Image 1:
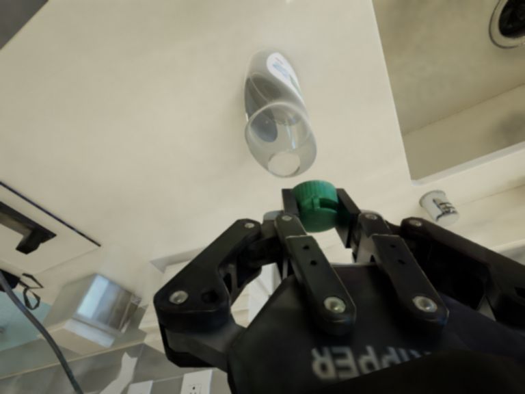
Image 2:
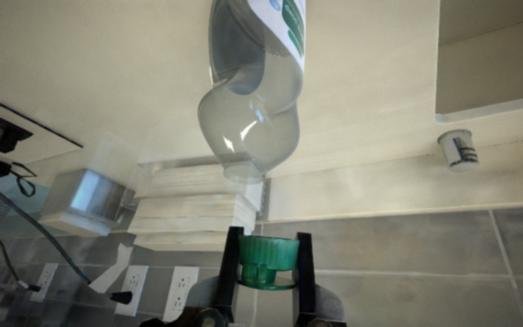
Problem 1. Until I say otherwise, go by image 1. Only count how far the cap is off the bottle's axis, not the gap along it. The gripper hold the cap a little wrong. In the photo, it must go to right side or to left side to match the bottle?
Left side

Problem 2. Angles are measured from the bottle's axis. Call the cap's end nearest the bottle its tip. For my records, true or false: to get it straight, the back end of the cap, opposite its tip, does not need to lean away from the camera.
True

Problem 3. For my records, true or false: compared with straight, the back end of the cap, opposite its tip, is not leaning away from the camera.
False

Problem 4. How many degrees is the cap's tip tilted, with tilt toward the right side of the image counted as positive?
3°

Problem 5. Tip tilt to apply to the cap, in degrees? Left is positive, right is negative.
+3°
